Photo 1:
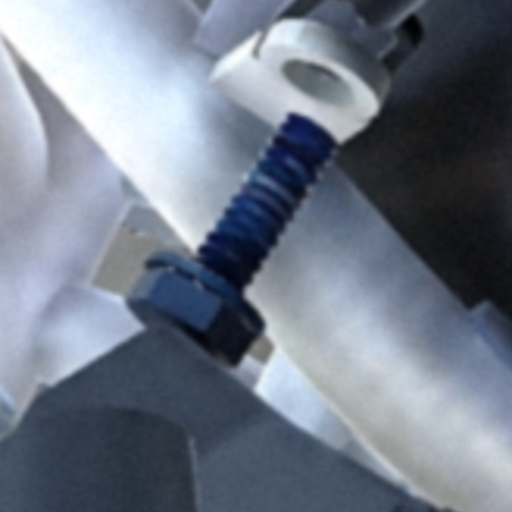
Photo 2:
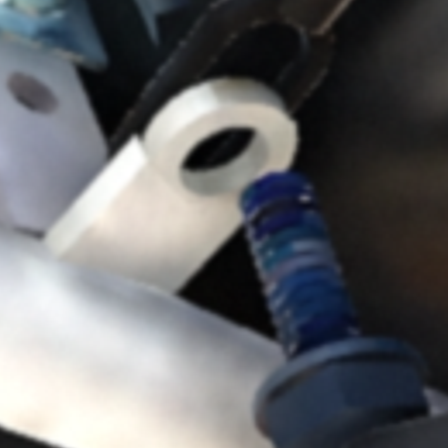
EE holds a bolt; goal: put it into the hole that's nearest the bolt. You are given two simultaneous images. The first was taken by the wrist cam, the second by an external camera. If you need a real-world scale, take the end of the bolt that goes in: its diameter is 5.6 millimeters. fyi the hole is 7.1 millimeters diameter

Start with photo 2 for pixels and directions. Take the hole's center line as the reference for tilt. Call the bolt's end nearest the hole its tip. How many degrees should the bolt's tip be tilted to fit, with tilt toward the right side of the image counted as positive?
-8°
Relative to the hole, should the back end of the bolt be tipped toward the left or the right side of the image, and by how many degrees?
Toward the right side, 8 degrees
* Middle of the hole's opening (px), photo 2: (225, 162)
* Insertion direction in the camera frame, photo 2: [-0.36, -0.79, 0.50]
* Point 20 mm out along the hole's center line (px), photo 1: (223, 273)
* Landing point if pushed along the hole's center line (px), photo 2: (250, 149)
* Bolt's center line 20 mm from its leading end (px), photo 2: (349, 426)
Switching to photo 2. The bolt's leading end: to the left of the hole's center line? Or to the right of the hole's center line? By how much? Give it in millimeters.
Right, 2.2 mm
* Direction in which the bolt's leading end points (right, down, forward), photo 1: [0.53, -0.75, 0.40]
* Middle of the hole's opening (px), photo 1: (318, 82)
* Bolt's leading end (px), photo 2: (275, 197)
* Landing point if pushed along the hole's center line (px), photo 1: (336, 83)
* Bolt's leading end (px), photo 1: (312, 132)
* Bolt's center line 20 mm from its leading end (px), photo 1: (189, 319)
